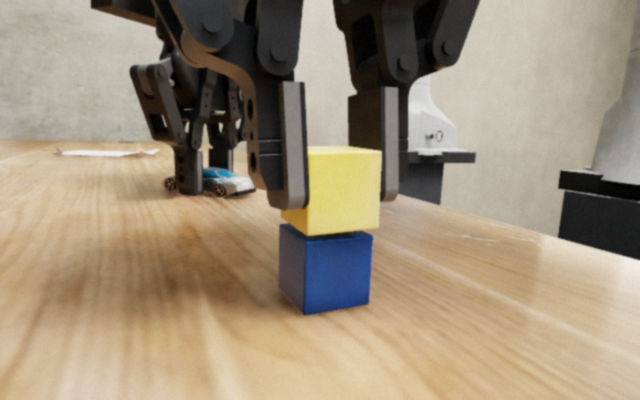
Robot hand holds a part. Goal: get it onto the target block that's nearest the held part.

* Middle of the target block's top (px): [324, 229]
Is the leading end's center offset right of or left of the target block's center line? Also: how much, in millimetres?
Right, 0.9 mm
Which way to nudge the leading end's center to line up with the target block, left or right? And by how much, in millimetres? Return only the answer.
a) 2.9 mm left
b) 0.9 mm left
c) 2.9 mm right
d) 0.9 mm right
b
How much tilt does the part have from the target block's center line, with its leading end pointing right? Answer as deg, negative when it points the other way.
1
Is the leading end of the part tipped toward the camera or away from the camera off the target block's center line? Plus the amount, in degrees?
Away, 1°
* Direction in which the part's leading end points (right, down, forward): [-0.02, 0.98, 0.20]
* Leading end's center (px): [327, 223]
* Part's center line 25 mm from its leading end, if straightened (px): [330, 150]
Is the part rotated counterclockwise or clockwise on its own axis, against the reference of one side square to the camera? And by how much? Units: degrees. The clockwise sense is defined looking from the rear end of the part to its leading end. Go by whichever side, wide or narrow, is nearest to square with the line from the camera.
Counterclockwise, 25°
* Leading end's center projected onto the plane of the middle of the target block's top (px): [327, 230]
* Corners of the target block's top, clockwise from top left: [278, 223], [339, 219], [374, 235], [305, 241]
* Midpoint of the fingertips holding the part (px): [331, 182]
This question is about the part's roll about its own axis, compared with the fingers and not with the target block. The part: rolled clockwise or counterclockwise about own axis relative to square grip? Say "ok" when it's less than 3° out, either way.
ok
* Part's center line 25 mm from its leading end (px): [328, 150]
